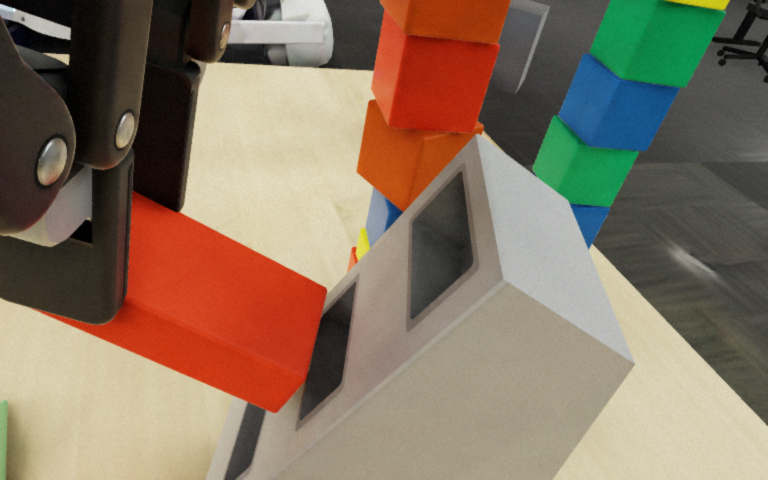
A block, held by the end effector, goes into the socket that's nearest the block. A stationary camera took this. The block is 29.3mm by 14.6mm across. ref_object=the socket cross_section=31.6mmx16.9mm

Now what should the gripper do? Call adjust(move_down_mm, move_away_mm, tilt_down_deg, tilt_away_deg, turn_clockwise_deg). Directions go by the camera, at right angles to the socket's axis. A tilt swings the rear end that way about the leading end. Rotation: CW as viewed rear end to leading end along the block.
adjust(-2.9, -3.0, -2, -4, 0)

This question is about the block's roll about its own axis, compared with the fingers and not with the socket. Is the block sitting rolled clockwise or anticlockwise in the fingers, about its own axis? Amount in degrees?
Anticlockwise, 1 deg
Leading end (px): (304, 347)
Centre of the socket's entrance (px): (329, 346)
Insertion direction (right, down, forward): [0.81, 0.50, 0.32]
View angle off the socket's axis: 71 deg
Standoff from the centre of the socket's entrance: 0.4 cm
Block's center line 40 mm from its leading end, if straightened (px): (141, 264)
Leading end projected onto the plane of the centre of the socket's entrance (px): (320, 355)
